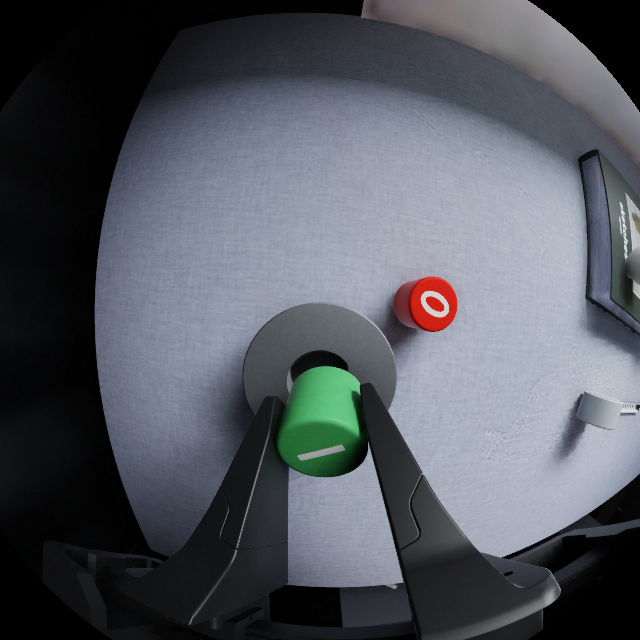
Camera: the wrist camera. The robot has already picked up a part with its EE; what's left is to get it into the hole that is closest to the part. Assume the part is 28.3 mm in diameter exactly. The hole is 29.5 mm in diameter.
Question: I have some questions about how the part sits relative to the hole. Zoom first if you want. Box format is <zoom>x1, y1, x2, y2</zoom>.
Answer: <zoom>280, 330, 430, 480</zoom>
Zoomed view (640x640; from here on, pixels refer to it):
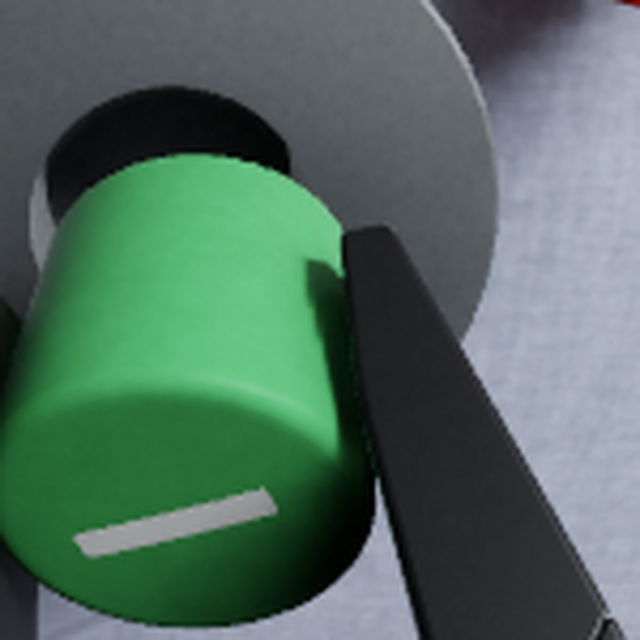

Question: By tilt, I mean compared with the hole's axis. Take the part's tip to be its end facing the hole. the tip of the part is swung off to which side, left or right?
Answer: right

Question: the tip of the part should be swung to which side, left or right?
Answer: left

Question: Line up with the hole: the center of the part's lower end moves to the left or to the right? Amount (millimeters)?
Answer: 2 mm left

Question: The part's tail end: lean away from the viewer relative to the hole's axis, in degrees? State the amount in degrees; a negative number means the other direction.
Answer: 16.6
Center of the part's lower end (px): (201, 282)
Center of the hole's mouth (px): (170, 225)
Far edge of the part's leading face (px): (216, 396)
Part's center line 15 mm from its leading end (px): (189, 392)
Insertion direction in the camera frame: [-0.02, -0.06, 1.00]
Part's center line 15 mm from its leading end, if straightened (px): (209, 346)
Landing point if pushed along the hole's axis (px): (195, 231)
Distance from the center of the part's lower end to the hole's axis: 3 mm
